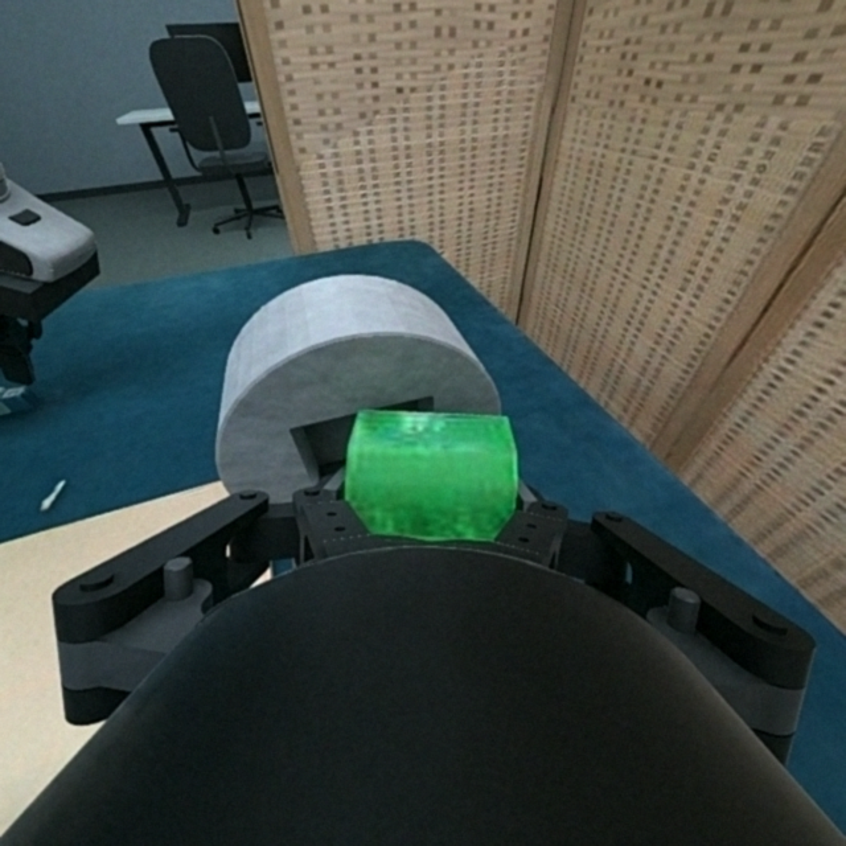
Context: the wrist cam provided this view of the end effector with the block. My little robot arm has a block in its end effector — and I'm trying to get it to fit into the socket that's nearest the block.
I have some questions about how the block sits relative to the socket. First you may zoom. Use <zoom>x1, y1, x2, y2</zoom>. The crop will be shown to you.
<zoom>230, 250, 620, 640</zoom>
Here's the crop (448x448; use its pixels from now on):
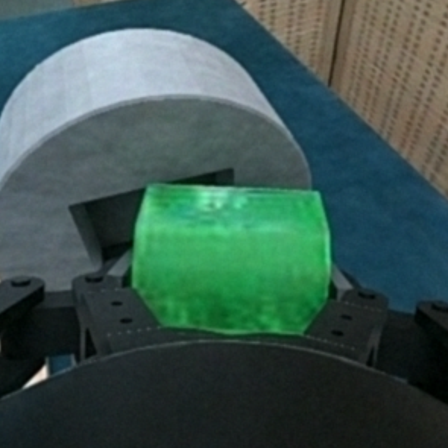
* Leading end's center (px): (229, 247)
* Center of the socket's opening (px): (164, 238)
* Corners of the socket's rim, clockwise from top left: (67, 205), (233, 166), (237, 262), (106, 298)
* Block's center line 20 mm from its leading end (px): (228, 284)
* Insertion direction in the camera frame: [-0.29, -0.67, 0.69]
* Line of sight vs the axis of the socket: 49 deg
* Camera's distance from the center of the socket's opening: 18.4 cm
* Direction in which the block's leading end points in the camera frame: [0.03, -0.59, 0.81]
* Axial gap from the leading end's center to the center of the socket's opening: 15.6 mm
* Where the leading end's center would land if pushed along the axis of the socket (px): (218, 220)
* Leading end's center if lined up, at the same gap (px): (172, 266)
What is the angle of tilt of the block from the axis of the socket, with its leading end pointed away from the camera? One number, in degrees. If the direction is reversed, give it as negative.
11
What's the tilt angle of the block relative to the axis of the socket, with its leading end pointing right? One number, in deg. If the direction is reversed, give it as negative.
17
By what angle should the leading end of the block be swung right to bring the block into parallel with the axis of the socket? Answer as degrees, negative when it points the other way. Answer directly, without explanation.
-17
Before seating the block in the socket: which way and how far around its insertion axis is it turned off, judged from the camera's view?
clockwise 6°
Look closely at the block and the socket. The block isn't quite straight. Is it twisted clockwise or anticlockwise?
clockwise
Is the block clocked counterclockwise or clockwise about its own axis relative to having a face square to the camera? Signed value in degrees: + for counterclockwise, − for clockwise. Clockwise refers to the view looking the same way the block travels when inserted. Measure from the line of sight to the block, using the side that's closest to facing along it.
-1
